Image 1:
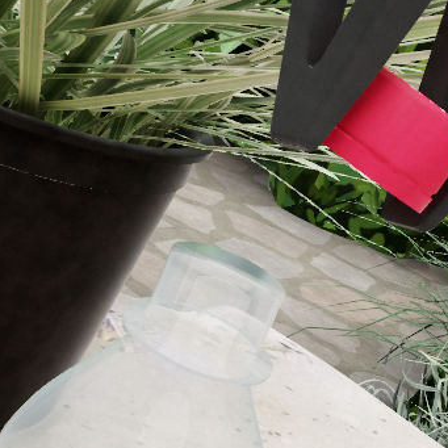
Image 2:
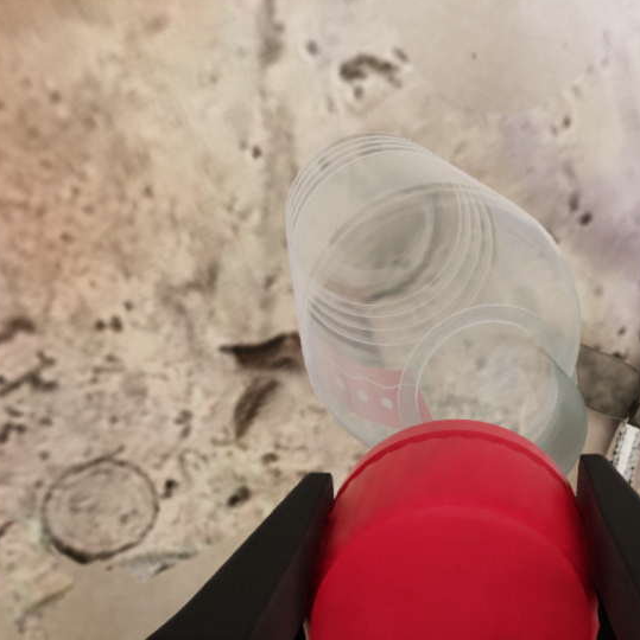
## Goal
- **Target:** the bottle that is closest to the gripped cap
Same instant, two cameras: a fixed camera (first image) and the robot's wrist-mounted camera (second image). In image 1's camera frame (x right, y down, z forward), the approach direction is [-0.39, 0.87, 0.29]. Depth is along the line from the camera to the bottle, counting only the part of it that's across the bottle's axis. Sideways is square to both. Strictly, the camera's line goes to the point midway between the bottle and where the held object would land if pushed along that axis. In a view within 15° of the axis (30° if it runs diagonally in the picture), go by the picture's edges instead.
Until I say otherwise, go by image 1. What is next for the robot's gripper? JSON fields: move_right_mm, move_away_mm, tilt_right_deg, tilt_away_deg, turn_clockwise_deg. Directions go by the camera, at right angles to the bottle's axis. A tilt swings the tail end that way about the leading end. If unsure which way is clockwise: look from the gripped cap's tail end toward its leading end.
{"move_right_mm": -14.6, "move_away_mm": -6.8, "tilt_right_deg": -12, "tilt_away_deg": -8, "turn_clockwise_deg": 0}
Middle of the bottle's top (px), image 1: (228, 270)
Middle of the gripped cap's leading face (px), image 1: (356, 166)
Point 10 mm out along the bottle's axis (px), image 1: (248, 226)
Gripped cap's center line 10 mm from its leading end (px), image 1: (386, 125)
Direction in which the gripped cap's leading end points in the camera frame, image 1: [-0.58, 0.80, 0.16]
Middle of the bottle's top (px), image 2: (515, 432)
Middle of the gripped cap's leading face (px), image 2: (456, 537)
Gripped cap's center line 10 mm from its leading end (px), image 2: (453, 588)
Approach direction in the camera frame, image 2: [-0.26, -0.15, 0.95]
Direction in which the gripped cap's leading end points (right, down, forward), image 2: [-0.02, -0.17, 0.98]
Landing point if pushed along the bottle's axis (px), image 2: (416, 438)
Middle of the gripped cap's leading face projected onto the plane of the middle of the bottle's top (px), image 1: (298, 290)
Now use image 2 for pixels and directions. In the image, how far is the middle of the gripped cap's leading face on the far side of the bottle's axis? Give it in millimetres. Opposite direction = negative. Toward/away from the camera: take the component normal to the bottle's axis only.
-7.9
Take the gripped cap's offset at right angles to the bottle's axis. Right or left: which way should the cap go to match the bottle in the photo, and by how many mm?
Right, 14.1 mm
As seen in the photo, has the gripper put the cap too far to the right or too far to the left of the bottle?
It has put it too far to the left.
